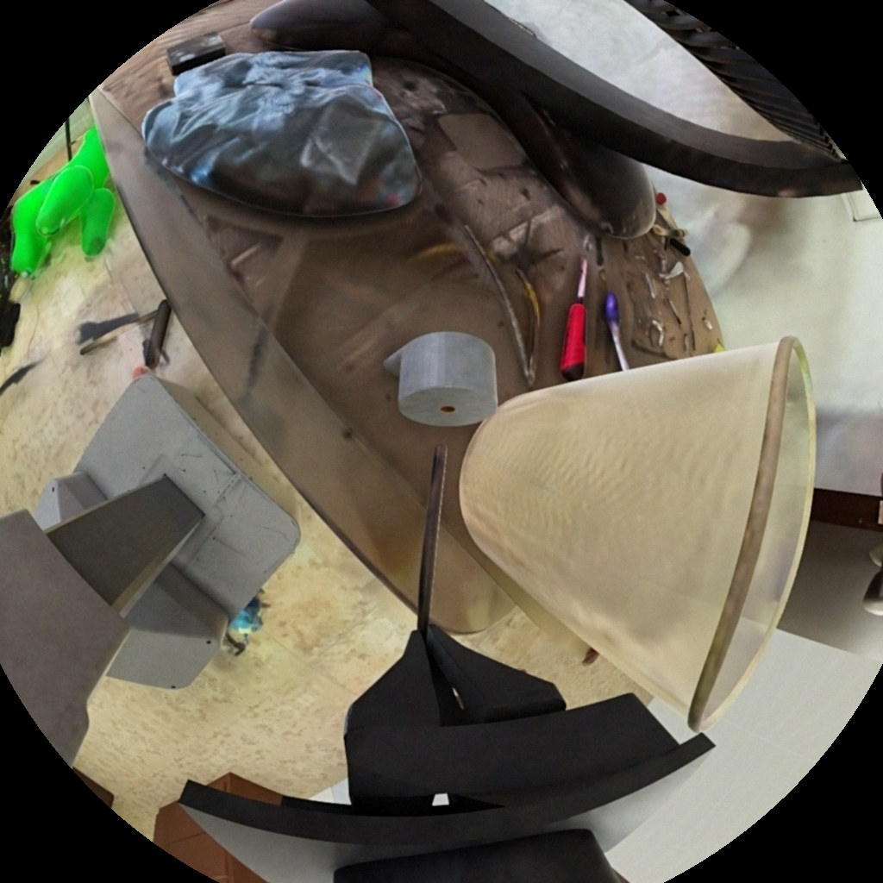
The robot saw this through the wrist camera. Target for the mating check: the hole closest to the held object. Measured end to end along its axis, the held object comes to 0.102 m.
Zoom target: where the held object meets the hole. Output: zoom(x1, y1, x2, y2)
zoom(350, 380, 480, 510)
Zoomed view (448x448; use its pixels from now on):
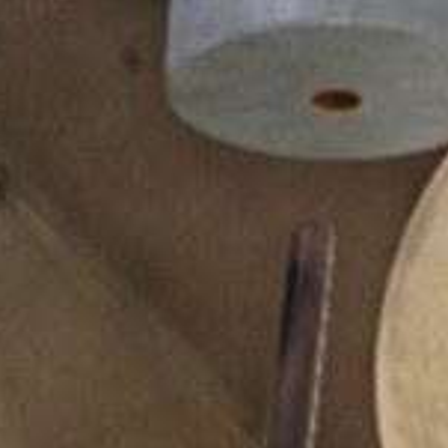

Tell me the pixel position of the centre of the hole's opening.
(335, 100)

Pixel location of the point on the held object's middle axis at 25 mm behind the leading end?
(293, 434)

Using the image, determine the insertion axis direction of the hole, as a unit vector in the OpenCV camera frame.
[0.01, -0.95, 0.30]

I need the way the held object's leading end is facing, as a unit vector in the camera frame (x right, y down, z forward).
[0.09, -0.99, 0.06]

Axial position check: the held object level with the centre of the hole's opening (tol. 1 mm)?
No

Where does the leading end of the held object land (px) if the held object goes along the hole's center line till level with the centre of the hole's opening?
(315, 94)

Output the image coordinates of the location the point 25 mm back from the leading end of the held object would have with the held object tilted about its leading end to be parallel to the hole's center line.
(310, 435)

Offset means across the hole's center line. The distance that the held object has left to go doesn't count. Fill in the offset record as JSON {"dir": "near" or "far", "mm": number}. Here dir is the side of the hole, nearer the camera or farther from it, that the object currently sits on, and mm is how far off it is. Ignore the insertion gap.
{"dir": "near", "mm": 2}

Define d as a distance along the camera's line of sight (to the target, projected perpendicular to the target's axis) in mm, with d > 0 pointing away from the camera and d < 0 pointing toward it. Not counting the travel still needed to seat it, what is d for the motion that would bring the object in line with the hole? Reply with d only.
2

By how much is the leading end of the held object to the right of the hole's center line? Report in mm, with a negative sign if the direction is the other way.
-2

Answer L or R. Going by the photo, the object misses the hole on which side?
L

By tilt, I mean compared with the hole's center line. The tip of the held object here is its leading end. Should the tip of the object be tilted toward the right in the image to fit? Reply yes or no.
no

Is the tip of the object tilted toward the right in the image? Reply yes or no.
yes

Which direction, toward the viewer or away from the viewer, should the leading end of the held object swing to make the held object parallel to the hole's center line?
Away

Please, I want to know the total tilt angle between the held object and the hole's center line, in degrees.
15 deg
